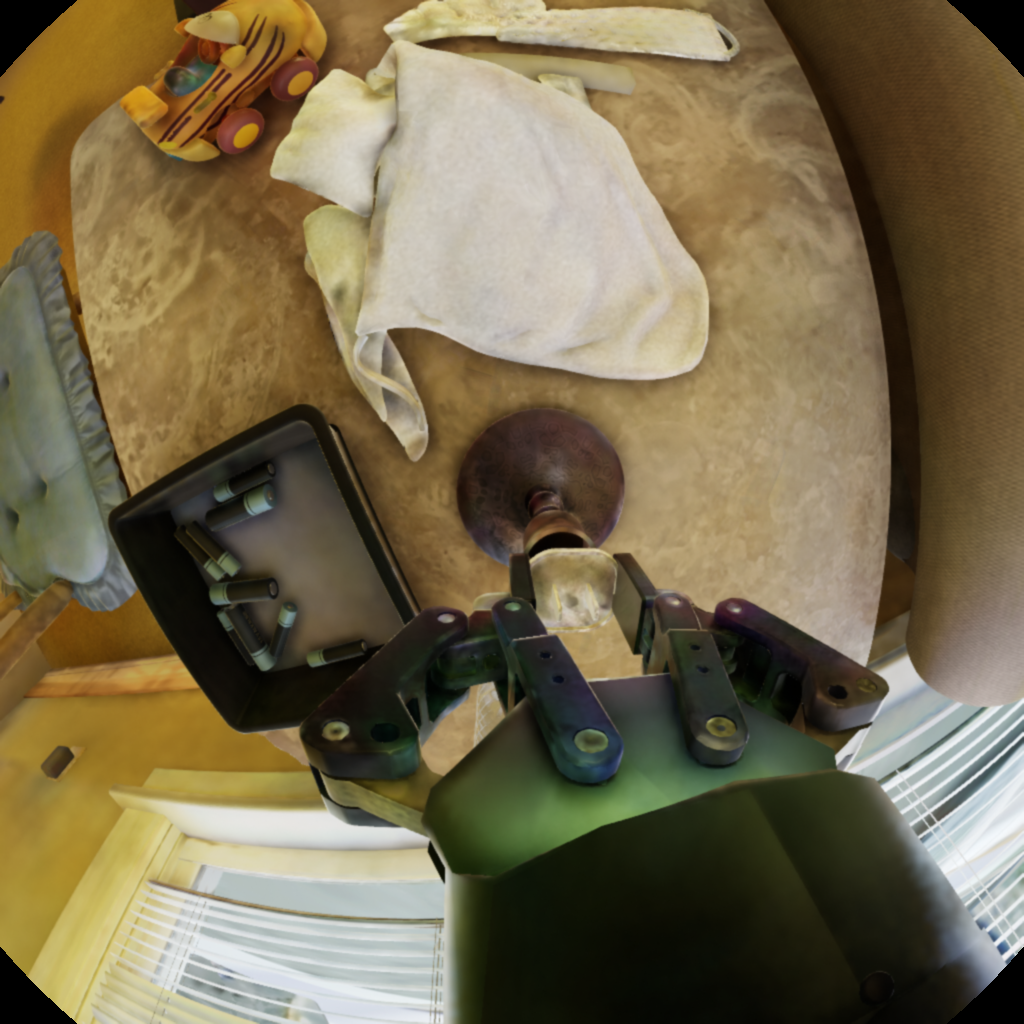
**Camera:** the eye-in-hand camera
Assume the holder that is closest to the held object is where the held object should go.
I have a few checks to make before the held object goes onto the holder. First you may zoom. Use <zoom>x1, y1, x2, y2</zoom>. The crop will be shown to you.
<zoom>490, 490, 660, 660</zoom>
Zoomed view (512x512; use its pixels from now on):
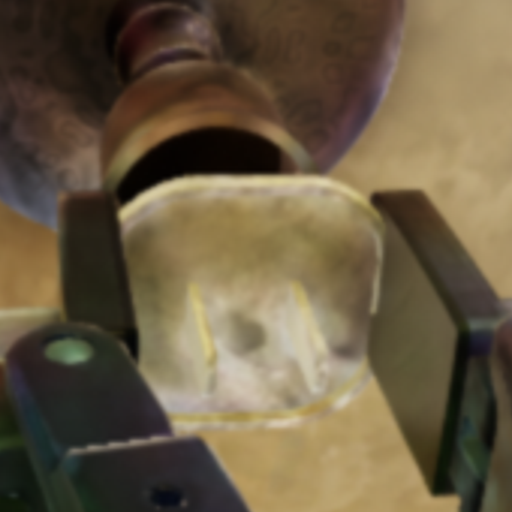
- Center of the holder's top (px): (211, 224)
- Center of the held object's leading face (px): (240, 300)
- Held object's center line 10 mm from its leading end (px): (254, 340)
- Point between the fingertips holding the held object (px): (236, 261)
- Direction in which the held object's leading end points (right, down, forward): [-0.04, -0.32, 0.95]
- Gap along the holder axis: 4 mm
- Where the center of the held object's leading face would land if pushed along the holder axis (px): (237, 286)
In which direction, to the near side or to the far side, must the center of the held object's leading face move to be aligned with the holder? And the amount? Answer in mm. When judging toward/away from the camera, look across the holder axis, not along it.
9 mm to the near side
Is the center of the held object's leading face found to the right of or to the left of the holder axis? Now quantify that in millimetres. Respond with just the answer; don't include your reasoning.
1 mm right
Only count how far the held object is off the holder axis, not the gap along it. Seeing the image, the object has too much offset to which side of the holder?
The right
